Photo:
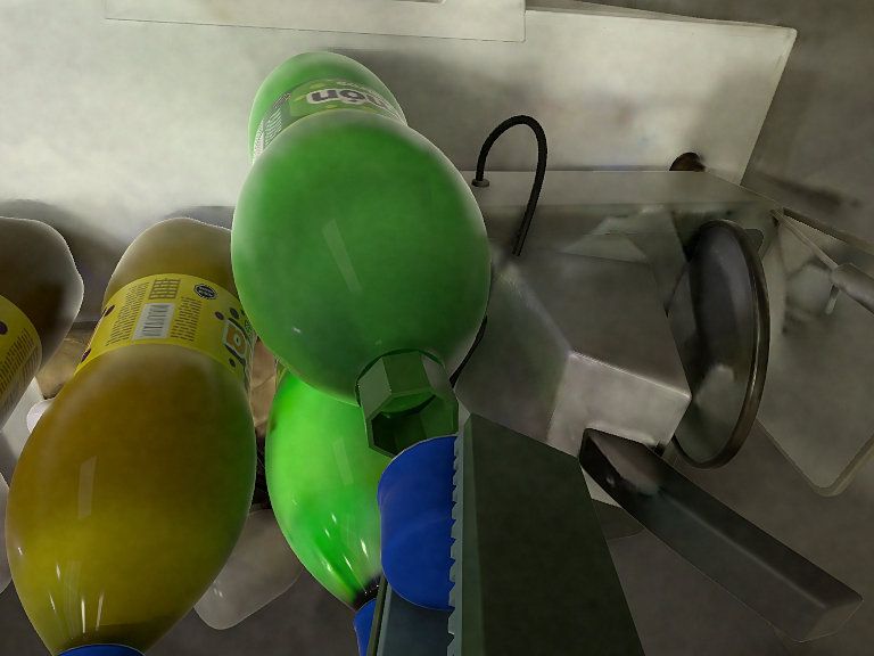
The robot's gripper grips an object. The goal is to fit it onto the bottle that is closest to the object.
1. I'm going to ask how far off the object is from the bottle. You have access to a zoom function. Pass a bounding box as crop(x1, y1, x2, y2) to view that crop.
crop(230, 280, 550, 600)
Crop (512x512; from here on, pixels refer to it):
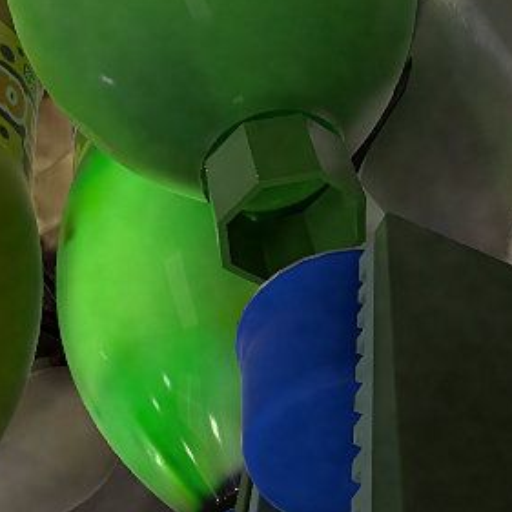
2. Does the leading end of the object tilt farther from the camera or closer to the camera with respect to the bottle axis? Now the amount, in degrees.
6° farther
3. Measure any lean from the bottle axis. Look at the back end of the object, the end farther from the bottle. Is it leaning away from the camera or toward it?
Toward it
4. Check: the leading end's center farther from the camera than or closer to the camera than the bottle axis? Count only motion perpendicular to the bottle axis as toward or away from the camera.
closer
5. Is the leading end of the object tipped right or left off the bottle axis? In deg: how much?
8° right
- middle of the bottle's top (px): (293, 232)
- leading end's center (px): (354, 337)
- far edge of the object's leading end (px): (375, 413)
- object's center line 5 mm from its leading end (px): (358, 366)
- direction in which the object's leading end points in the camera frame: [-0.08, -0.50, 0.86]
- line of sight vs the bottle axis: 45°
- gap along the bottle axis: 24 mm
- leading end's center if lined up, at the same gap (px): (330, 356)
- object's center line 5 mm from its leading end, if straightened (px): (364, 367)
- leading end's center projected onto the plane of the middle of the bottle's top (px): (313, 215)
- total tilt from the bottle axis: 10°
